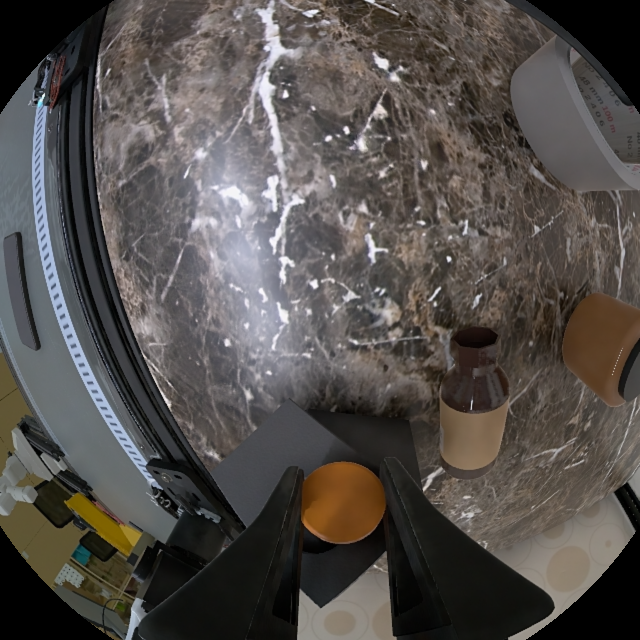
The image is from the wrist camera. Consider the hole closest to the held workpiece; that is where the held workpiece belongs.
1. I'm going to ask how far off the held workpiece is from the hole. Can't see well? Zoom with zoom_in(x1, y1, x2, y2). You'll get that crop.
zoom_in(230, 390, 480, 640)
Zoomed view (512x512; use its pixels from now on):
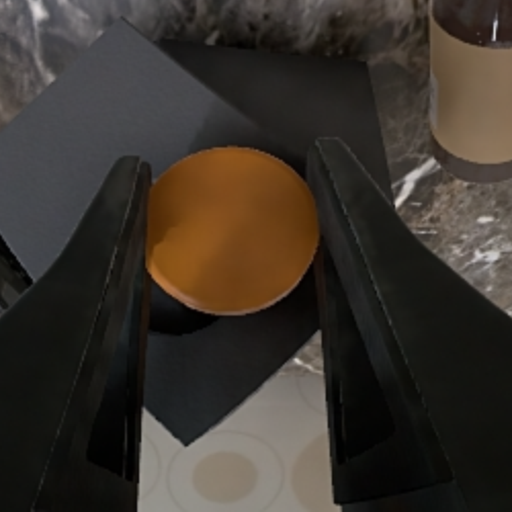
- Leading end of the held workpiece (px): (230, 239)
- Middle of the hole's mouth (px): (164, 255)
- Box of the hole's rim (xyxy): [85, 177, 250, 336]
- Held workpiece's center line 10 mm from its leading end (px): (228, 229)
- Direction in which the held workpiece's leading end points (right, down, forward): [0.11, 0.79, 0.61]
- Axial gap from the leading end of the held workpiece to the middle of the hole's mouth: 3.6 mm
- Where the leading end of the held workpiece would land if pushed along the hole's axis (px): (234, 241)
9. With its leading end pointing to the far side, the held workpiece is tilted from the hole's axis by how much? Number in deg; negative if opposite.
9
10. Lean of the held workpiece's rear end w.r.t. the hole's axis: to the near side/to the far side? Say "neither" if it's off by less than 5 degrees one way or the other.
Near side
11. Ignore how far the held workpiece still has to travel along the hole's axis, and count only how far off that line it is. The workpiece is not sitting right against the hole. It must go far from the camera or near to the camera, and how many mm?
Far from the camera, by 13.1 mm.
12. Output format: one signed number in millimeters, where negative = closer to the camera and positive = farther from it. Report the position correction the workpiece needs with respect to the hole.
13.1
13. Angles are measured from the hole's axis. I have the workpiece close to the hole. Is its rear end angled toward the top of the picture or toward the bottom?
Top
